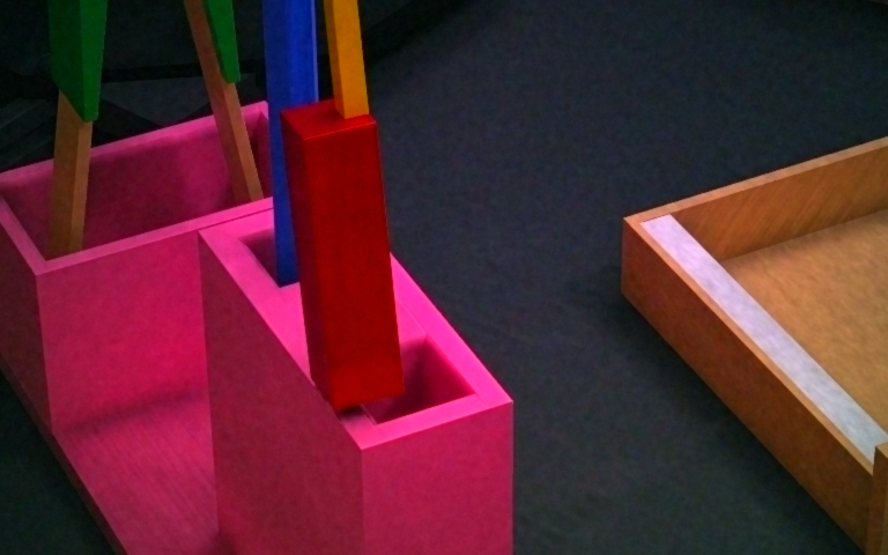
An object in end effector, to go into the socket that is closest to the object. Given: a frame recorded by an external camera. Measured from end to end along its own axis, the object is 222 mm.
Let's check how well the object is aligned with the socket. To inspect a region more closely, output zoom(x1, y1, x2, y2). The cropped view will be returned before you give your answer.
zoom(110, 150, 480, 520)
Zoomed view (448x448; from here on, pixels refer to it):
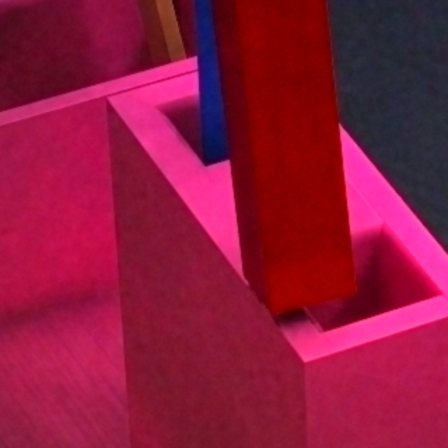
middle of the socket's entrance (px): [352, 275]
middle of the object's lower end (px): [299, 285]
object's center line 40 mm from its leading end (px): [275, 70]
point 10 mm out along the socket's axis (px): [351, 228]
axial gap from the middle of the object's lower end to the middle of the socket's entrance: 3 mm
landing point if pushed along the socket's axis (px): [300, 299]
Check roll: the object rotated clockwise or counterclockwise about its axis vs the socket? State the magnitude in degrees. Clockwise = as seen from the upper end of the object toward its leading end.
clockwise, 5°
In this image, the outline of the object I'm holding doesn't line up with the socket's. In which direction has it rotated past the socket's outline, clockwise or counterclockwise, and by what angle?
Clockwise, 5°.
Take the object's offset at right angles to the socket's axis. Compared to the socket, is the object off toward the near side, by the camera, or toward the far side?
Toward the near side, 6 mm.
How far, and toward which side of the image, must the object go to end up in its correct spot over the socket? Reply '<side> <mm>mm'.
right 9mm
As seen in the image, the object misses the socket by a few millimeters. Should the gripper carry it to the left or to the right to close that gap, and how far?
To the right, 9 mm
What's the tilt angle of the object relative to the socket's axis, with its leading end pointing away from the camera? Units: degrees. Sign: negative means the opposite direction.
-9
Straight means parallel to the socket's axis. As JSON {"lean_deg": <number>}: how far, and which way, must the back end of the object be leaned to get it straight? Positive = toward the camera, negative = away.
{"lean_deg": 9}
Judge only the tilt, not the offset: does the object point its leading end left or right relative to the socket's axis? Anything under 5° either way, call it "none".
none
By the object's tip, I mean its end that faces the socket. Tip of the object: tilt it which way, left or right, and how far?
4° to the left
